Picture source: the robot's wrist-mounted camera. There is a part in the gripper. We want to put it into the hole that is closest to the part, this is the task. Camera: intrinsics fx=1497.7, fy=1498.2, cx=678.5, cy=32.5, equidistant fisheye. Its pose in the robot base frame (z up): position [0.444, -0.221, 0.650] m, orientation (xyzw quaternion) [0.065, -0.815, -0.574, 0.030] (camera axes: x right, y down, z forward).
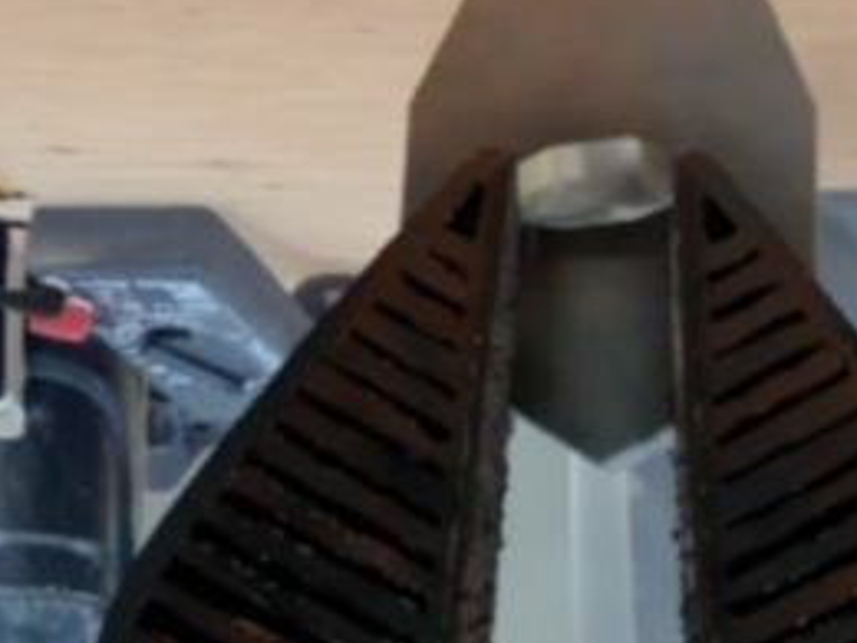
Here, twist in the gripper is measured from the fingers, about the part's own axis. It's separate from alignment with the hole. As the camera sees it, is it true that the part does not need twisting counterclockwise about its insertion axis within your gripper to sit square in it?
Yes
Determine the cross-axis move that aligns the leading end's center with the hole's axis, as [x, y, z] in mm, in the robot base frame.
[-0.3, 0.0, 0.3]
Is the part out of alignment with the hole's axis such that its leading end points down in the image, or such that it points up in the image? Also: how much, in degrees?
3.2° up
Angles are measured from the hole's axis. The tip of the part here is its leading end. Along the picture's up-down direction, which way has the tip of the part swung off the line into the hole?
Upward
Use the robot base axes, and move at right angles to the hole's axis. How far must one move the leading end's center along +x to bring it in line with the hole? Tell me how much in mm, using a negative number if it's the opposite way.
0
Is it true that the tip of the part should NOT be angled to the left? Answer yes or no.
yes
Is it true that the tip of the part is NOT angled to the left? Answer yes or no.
no
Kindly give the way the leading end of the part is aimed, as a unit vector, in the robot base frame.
[-0.11, 0.99, -0.05]
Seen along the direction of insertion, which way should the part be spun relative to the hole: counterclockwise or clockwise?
It should be spun clockwise.
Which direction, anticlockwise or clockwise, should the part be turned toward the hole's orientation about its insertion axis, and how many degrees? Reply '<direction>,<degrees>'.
clockwise,9.4
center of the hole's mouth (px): [606, 221]
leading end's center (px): [595, 196]
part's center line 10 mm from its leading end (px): [593, 174]
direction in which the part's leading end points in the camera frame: [-0.03, 0.29, 0.96]
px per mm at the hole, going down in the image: 10.3
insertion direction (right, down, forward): [0.03, 0.34, 0.94]
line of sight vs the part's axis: 10.4°
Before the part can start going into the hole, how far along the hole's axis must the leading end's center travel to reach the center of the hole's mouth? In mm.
Hard to tell from nearly end-on: roughly 0 to 13 mm. A look from the side would settle it.
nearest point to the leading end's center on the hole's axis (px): [598, 200]
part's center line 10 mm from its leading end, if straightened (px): [585, 168]
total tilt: 4.9°
